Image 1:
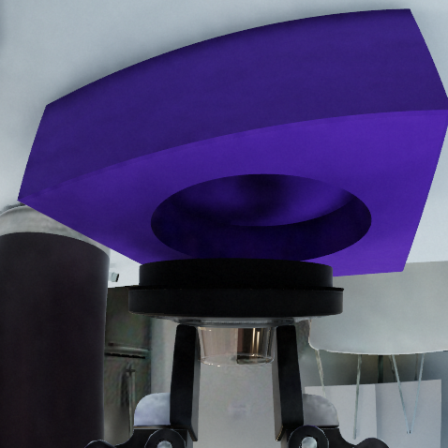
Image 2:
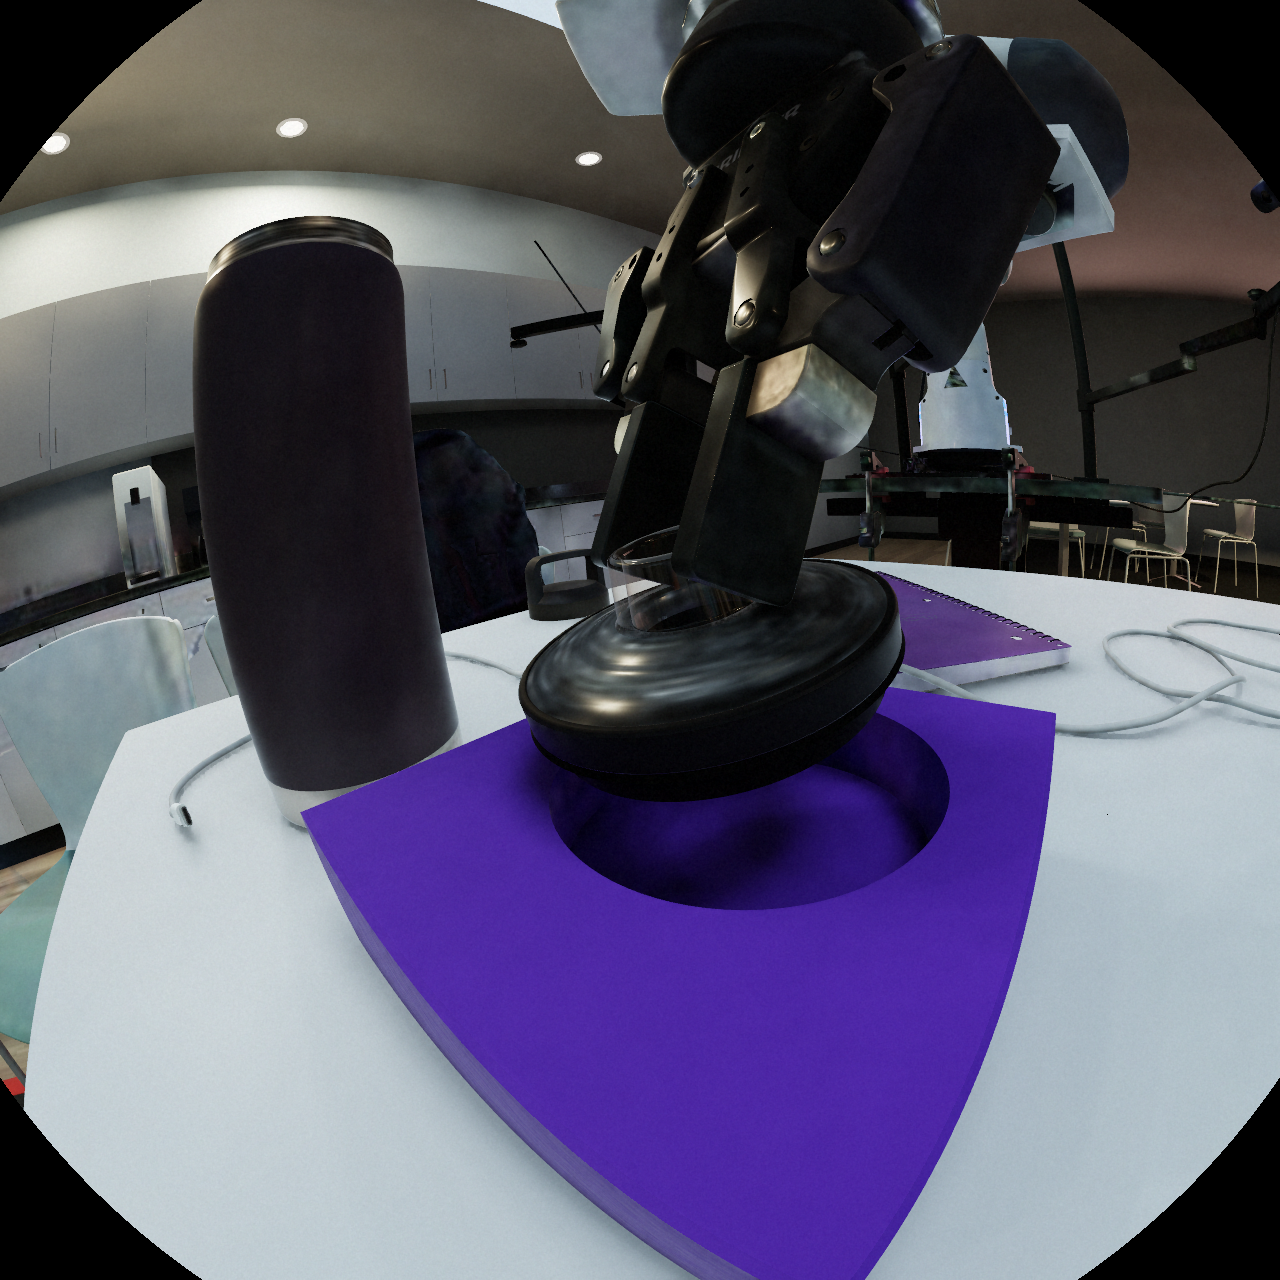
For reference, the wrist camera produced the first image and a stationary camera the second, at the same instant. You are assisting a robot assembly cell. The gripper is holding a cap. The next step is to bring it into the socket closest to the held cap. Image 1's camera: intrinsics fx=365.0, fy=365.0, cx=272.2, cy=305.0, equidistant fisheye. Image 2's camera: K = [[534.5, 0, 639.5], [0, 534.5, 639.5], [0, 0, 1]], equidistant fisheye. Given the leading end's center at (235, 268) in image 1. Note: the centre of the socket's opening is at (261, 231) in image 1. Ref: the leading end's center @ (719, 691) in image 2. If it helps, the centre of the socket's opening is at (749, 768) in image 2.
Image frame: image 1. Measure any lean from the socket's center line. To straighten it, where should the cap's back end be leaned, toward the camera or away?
It should be leaned toward the camera.

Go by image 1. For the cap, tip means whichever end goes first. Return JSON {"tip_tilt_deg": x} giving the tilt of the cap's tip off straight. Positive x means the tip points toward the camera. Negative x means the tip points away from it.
{"tip_tilt_deg": 12}

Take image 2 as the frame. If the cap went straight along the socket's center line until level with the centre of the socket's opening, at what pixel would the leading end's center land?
(722, 752)

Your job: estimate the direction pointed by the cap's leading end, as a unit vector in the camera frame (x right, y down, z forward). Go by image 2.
[0.29, 0.90, 0.34]

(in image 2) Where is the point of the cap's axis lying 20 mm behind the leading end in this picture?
(695, 602)

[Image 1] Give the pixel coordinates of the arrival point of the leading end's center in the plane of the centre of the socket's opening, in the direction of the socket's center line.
(236, 231)

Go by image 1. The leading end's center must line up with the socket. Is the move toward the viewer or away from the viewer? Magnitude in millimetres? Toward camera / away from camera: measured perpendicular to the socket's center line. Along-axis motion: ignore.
away, 0.2 mm

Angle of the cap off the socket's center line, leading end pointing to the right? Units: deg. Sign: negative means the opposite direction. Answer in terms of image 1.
+1

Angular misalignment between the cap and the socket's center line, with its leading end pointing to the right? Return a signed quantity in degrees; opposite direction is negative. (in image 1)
+1

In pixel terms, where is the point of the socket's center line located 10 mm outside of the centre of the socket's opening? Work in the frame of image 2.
(748, 725)

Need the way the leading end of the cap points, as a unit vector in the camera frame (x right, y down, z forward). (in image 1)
[0.01, -1.00, -0.02]

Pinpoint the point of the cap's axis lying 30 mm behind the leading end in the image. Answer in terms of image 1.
(235, 351)

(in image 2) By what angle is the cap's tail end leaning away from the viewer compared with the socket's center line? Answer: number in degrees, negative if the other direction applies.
-7
